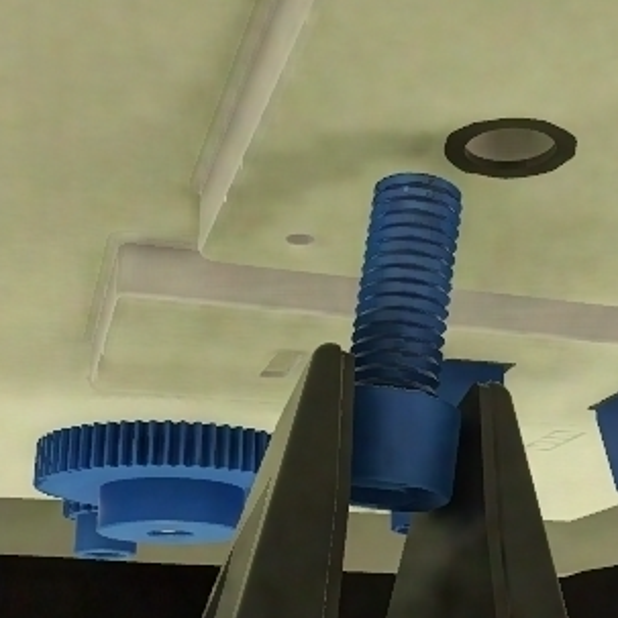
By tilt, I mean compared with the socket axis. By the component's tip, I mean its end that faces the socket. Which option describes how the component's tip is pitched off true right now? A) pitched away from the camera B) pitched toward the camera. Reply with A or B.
A
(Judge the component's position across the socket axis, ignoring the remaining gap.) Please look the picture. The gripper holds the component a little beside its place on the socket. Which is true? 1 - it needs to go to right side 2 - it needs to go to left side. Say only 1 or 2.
1
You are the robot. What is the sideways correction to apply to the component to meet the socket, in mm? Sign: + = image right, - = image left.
+9 mm
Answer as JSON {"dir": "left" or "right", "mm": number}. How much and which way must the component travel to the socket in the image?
{"dir": "right", "mm": 9}
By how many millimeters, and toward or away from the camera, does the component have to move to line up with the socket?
4 mm away from the camera.
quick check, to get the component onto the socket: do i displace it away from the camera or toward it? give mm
away from the camera, 4 mm
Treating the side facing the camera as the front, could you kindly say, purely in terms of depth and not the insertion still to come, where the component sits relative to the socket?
In front of it
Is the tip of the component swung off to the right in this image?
Yes.
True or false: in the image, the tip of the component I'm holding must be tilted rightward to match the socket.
False
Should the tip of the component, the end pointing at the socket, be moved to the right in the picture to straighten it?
No
